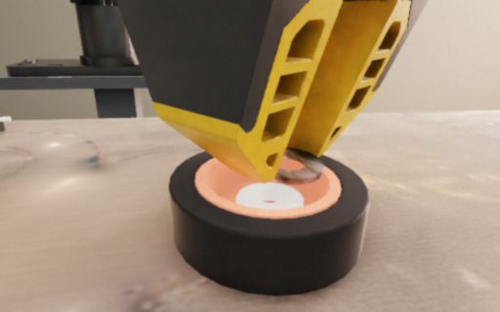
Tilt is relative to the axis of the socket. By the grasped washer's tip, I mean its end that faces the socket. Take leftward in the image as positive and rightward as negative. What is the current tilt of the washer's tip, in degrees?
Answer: 3°
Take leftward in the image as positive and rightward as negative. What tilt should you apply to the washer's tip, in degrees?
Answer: -3°
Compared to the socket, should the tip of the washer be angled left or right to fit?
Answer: Right.
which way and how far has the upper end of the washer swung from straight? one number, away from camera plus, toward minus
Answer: -4°
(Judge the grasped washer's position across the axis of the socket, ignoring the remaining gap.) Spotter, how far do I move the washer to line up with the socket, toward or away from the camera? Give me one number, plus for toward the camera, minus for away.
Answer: +6 mm
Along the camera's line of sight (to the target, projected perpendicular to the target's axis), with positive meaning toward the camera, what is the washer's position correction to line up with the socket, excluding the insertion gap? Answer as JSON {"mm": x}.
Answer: {"mm": 6}
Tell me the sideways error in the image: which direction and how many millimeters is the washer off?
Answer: Right, 7 mm
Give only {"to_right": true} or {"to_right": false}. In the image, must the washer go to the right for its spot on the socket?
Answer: {"to_right": false}
